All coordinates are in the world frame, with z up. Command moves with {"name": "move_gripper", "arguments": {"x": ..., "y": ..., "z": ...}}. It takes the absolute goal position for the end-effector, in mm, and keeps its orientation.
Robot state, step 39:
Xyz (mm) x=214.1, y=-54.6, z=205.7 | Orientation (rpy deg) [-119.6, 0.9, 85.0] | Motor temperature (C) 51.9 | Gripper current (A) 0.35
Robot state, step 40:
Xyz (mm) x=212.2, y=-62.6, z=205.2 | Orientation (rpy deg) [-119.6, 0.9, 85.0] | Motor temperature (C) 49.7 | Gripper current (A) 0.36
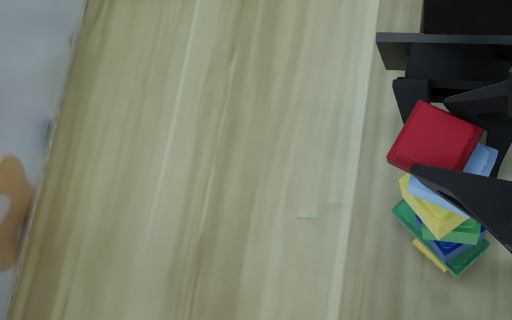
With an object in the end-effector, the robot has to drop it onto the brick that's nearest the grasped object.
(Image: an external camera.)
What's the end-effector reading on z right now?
205.2

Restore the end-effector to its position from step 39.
{"name": "move_gripper", "arguments": {"x": 214.1, "y": -54.6, "z": 205.7}}

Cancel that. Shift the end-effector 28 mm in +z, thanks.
{"name": "move_gripper", "arguments": {"x": 212.2, "y": -62.6, "z": 233.2}}

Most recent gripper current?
0.36 A
